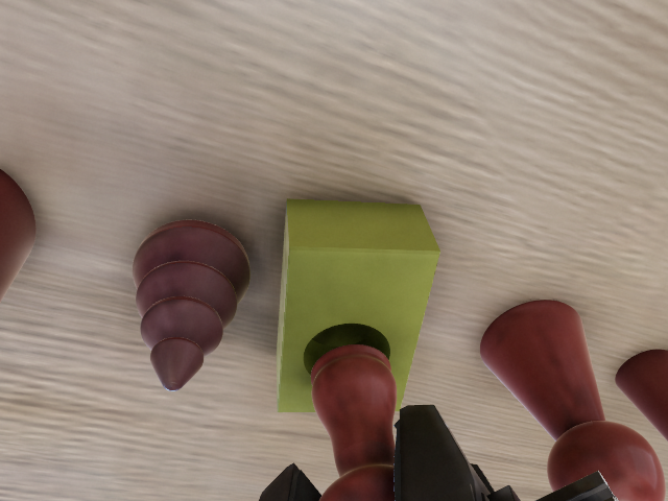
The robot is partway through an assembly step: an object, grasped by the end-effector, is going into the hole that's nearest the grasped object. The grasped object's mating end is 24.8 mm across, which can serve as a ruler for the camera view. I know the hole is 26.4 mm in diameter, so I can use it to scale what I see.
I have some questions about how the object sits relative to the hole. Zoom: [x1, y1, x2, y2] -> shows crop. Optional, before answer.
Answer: [170, 191, 480, 501]
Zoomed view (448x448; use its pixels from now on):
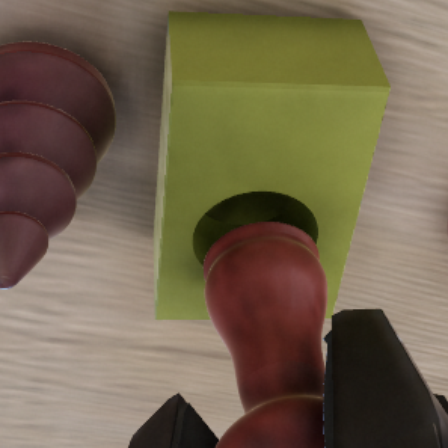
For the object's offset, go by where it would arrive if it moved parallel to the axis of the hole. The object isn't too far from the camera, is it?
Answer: Yes, it is.
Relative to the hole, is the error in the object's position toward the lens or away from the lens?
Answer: Away from the lens
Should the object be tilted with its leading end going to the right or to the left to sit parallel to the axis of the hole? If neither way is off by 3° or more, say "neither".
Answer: neither
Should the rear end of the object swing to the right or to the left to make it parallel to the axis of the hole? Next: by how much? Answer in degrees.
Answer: left, 1°
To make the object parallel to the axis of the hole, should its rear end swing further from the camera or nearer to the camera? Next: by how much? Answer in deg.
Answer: further, 1°
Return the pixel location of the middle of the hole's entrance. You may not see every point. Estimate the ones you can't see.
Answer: (255, 238)
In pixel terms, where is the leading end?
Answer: (261, 262)
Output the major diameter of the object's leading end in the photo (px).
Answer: 117 px
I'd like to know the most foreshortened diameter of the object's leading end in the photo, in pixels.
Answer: 83 px
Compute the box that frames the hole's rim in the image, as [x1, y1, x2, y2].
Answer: [192, 191, 318, 282]
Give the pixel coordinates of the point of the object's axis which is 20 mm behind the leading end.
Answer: (274, 339)
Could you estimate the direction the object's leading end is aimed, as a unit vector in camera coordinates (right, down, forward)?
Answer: [-0.10, -0.55, 0.83]
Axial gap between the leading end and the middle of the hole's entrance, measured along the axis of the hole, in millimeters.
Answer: 3 mm
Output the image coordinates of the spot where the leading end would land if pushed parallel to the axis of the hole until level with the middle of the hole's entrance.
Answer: (259, 253)
